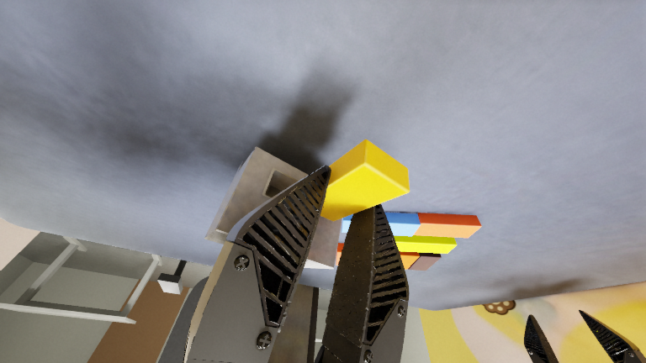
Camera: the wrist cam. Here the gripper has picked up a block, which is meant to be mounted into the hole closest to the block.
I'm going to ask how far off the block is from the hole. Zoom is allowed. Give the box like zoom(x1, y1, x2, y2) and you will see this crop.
zoom(210, 110, 410, 310)
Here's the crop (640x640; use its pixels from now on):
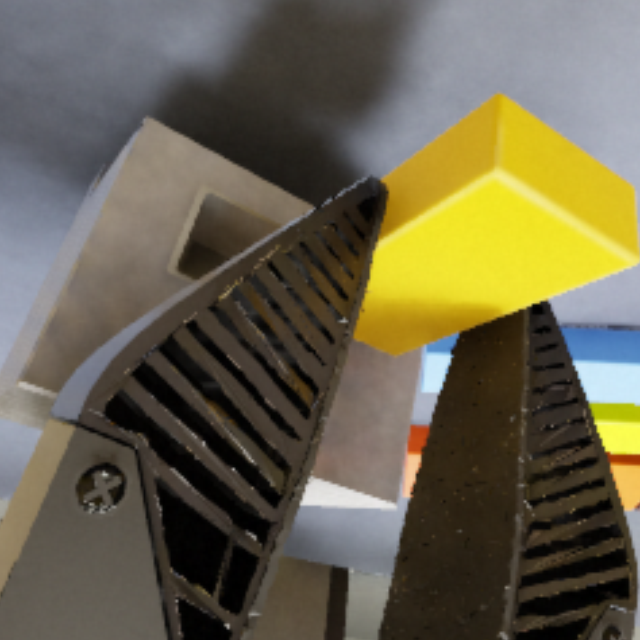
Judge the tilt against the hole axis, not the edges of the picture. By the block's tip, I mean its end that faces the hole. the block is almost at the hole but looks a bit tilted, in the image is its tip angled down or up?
its tip is angled down.
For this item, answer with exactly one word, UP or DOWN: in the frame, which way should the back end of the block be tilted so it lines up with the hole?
DOWN
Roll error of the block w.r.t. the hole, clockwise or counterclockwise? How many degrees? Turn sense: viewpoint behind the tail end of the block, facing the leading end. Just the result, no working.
0°
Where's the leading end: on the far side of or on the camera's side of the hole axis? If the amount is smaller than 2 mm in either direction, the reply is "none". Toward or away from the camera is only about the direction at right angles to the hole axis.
far side
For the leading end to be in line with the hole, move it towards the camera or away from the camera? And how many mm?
towards, 5 mm
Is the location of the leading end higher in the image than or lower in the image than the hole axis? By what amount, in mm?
lower, 15 mm
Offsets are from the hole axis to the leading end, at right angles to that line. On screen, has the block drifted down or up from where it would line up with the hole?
Down
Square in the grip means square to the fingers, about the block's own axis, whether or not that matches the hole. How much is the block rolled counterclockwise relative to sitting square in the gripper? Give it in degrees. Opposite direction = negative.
1
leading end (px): (344, 301)
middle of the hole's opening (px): (262, 263)
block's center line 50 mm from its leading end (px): (531, 200)
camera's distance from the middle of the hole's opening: 13.8 cm
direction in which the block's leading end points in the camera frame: [-0.56, 0.38, 0.74]
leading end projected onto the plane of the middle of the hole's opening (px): (311, 315)
